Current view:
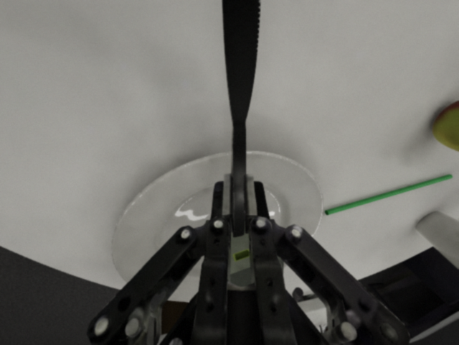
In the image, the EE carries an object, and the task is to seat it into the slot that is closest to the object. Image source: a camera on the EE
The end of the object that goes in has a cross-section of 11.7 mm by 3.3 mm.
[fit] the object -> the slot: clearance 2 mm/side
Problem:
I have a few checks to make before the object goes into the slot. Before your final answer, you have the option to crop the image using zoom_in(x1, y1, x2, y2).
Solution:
zoom_in(190, 180, 290, 280)
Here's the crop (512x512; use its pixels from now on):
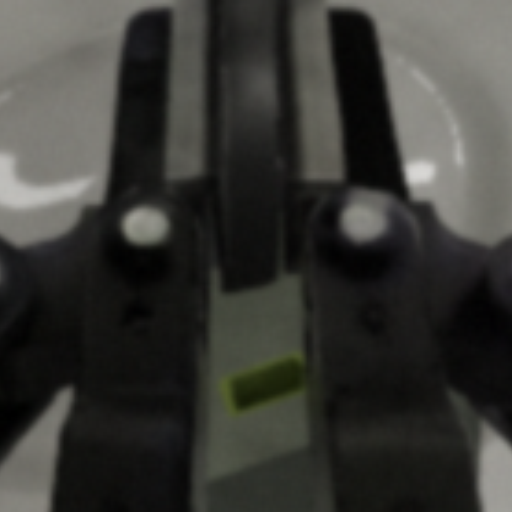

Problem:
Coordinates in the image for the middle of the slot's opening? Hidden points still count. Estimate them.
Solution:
(267, 383)

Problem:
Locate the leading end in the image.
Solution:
(247, 282)

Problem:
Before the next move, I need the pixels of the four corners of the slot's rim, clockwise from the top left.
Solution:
(226, 380), (296, 355), (309, 386), (237, 411)

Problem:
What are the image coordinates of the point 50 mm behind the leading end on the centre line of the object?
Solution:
(247, 93)

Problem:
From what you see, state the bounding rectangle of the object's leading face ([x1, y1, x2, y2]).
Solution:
[216, 269, 278, 296]

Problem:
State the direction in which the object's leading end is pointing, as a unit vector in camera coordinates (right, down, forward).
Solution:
[0.03, 0.80, 0.60]

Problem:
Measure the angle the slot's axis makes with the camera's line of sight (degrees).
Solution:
31.0 degrees

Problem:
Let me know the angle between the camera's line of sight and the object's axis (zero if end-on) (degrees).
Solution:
34.6 degrees

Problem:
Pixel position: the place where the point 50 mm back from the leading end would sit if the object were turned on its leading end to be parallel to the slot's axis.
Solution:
(210, 90)

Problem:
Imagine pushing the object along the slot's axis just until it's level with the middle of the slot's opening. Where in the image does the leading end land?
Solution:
(267, 383)

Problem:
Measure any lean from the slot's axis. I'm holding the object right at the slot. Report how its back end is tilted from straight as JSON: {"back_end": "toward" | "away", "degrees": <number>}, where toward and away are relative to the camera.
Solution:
{"back_end": "toward", "degrees": 2.2}

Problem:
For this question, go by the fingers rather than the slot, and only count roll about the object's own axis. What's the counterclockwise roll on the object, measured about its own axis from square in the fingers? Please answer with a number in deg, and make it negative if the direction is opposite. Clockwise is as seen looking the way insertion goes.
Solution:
14.5

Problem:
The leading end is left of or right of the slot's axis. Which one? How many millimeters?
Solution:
Left, 0.1 mm

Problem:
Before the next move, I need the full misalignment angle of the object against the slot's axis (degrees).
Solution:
6.9 degrees
